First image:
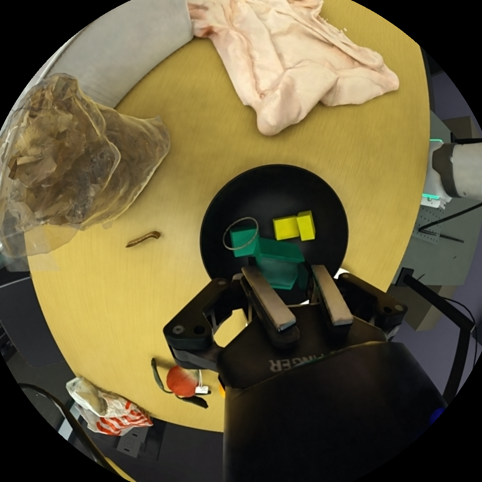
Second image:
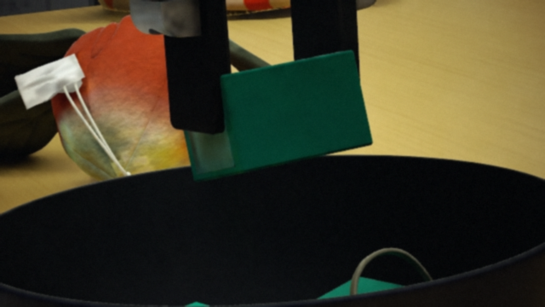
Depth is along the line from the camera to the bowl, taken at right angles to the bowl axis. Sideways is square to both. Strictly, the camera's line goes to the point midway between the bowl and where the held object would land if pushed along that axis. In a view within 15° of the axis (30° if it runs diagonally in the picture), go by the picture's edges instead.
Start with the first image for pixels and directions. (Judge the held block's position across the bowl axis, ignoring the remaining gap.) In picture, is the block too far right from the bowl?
No
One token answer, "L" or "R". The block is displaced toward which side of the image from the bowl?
L
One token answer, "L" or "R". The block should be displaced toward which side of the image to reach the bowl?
R
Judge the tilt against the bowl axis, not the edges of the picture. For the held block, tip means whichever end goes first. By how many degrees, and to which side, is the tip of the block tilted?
8° to the right
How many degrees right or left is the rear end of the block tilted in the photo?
8° left.
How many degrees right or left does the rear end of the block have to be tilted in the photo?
8° right.
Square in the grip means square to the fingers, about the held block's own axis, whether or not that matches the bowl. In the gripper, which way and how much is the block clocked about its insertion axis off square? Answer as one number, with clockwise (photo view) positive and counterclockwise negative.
13°
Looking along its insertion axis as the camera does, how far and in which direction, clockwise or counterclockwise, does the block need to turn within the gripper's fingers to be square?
It needs to turn 13° counterclockwise in the fingers.
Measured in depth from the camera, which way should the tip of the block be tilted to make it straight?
Away from the camera
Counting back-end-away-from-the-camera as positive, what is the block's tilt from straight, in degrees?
12 degrees
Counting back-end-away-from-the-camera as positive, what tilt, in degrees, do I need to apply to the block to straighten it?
-12 degrees
